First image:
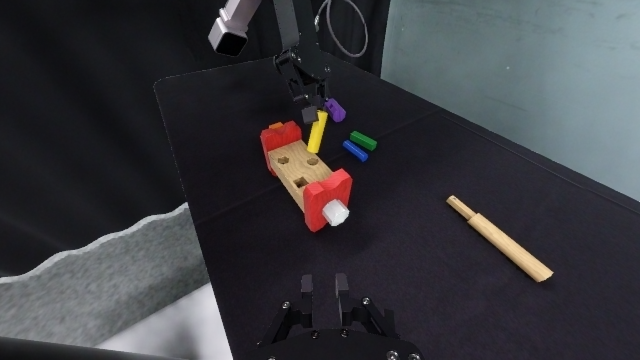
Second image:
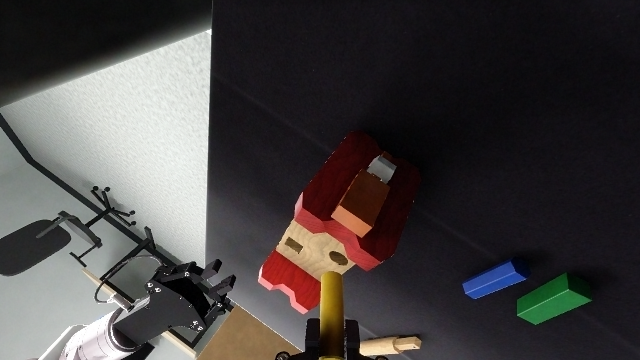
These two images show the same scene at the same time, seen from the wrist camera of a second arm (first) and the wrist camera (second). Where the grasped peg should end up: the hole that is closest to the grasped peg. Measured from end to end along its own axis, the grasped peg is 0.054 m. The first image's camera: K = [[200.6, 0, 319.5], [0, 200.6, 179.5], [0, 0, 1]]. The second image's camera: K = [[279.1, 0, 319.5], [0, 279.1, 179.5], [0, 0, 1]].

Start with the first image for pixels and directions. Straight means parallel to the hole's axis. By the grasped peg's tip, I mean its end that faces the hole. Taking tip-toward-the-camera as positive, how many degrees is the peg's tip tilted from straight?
21 degrees

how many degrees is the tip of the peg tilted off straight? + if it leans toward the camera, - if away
+21°

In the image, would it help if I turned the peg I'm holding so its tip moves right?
Yes

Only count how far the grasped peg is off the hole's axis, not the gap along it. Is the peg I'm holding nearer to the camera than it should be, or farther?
It's farther than it should be.
